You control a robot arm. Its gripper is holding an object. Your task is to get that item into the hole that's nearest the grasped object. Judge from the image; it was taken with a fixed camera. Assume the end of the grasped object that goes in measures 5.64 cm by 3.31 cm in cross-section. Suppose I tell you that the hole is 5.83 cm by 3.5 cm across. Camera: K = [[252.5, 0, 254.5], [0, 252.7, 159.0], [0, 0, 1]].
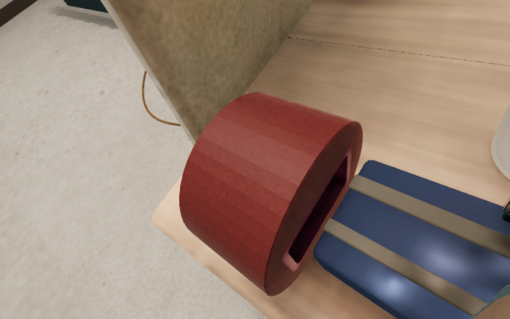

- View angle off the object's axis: 77.2 deg
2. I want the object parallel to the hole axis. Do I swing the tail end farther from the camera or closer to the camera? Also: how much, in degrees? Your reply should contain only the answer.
4.2 deg farther
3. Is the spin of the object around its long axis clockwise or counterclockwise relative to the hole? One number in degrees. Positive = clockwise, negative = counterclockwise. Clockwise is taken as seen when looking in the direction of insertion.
-1.2
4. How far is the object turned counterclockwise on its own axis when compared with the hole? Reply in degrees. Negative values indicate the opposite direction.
1.2
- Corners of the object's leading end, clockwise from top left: (366, 155), (366, 184), (319, 265), (308, 250)
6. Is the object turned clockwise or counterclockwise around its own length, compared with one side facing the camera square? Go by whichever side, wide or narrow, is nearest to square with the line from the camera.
Clockwise
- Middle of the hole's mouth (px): (321, 211)
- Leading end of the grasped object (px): (342, 212)
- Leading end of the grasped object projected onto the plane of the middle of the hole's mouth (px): (325, 204)
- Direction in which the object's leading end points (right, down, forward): [-0.74, -0.36, 0.57]
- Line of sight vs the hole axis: 77.7 deg
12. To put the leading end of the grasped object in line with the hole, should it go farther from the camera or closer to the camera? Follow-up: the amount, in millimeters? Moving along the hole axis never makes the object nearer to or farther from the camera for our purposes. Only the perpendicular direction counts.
Unclear from this view: probably between 9 mm closer and 2 mm farther. A closer look or another angle would help.
